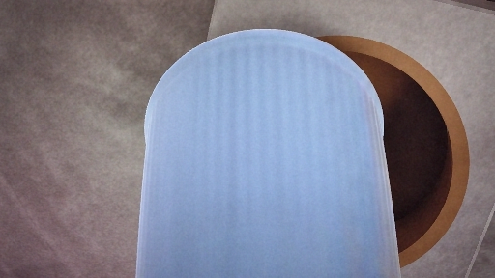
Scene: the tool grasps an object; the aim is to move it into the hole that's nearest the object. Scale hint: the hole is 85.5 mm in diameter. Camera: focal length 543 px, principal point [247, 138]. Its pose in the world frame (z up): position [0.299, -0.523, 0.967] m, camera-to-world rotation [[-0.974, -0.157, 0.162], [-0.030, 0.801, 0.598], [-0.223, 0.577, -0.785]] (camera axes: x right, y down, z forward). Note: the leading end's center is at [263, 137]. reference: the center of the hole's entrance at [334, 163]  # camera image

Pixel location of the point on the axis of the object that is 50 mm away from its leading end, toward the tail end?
[266, 241]

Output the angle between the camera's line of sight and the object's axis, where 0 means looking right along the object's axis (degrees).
36°

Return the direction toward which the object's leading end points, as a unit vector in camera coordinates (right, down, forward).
[0.01, -0.59, 0.81]

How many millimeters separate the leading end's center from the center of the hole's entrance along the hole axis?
20.9 mm

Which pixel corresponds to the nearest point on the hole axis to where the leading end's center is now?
[325, 178]

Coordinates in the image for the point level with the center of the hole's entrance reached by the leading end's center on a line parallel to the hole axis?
[277, 126]

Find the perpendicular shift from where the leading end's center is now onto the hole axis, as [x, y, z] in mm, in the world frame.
[-23.7, 8.5, 6.1]

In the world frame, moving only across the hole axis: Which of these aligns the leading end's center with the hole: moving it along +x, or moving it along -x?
-x

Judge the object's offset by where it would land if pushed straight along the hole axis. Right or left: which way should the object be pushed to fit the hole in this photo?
It should be pushed to the right.

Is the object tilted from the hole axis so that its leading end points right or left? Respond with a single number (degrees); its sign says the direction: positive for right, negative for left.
-15

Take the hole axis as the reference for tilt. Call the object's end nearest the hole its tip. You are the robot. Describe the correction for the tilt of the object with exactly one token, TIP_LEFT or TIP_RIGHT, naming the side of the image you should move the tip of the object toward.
TIP_RIGHT

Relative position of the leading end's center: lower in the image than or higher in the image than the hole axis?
Higher

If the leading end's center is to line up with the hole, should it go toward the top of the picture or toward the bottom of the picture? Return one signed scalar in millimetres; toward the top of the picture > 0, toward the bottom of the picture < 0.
-12.9

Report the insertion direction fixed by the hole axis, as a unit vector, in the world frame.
[-0.10, 0.38, -0.92]

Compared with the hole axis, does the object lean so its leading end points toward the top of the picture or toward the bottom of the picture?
Up

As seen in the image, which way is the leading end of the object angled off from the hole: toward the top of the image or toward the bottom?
top

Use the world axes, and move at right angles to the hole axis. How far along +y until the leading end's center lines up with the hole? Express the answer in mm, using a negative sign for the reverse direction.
8.5
